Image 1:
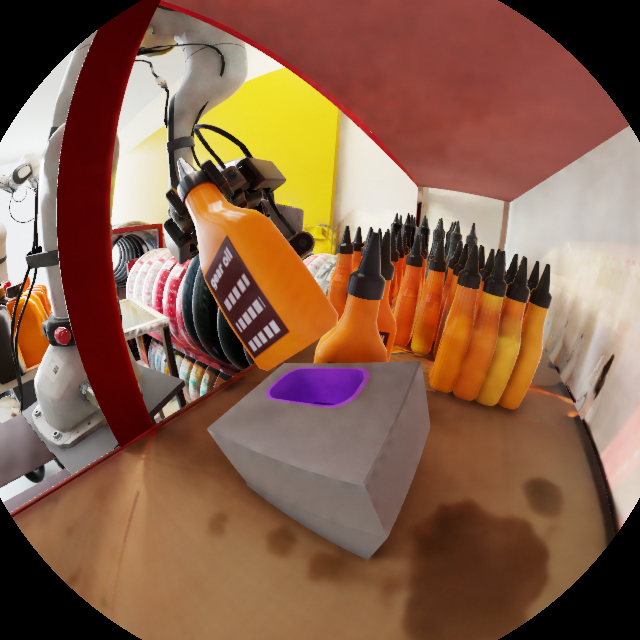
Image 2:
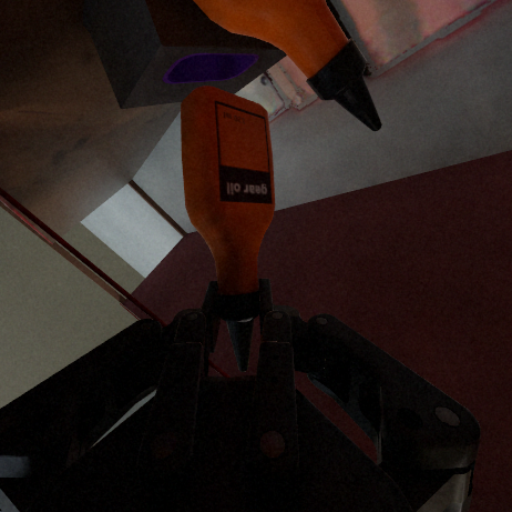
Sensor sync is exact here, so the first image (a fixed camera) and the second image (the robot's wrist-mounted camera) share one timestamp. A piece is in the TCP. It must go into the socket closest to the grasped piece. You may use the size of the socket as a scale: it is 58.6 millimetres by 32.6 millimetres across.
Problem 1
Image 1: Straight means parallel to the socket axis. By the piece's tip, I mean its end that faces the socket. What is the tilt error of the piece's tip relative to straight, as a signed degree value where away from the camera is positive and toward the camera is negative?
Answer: -18°
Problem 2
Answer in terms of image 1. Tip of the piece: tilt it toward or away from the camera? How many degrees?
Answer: Away, 18°
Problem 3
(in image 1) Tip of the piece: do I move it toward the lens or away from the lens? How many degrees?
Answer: Away from the lens, 18°
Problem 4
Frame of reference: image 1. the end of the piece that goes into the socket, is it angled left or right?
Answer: right
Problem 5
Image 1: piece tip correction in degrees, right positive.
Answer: -13
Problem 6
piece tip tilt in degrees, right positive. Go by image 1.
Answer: 13
